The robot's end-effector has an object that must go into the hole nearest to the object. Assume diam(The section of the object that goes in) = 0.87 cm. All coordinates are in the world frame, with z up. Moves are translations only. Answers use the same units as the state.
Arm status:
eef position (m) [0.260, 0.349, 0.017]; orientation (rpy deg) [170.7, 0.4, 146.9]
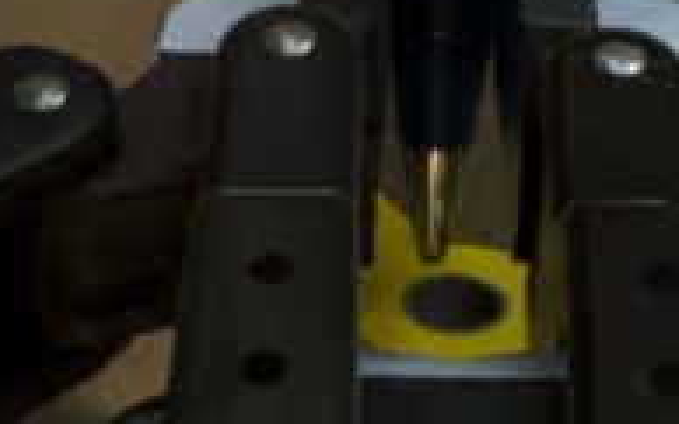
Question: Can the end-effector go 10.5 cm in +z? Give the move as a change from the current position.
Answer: [0.000, 0.000, 0.105]
